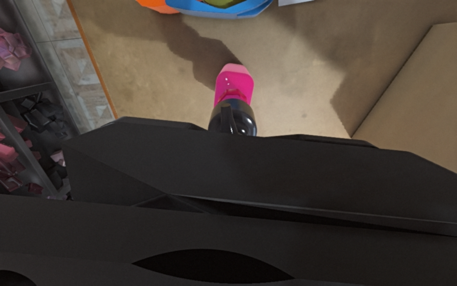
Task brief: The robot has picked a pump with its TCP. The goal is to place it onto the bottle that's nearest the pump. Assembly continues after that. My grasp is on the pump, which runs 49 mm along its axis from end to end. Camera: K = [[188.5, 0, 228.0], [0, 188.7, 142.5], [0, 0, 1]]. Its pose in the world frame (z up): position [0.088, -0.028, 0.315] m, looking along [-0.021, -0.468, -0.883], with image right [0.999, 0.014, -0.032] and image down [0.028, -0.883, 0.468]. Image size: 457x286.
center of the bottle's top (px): (232, 108)
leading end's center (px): (232, 119)
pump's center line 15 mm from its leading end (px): (232, 128)
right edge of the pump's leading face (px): (254, 120)
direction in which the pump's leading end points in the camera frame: [0.02, -0.55, 0.83]
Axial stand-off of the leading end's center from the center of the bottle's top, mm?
Can't tell exactly from this far: probably 16 to 35 mm. A closer look would settle it.
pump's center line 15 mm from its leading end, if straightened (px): (232, 126)
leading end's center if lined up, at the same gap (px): (232, 119)
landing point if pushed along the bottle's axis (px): (232, 108)
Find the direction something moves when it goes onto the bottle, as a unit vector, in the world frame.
[0.00, 0.00, -1.00]
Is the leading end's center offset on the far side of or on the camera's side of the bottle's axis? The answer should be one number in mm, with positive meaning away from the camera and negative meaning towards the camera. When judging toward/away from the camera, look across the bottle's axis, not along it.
+0.1
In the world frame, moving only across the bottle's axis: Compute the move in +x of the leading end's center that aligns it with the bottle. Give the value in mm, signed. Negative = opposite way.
-0.3
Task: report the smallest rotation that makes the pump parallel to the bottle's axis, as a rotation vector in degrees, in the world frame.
[-6, -1, 0]
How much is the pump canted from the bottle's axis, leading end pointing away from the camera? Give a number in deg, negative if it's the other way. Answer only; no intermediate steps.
-6
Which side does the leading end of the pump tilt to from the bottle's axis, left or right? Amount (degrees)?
1 deg left
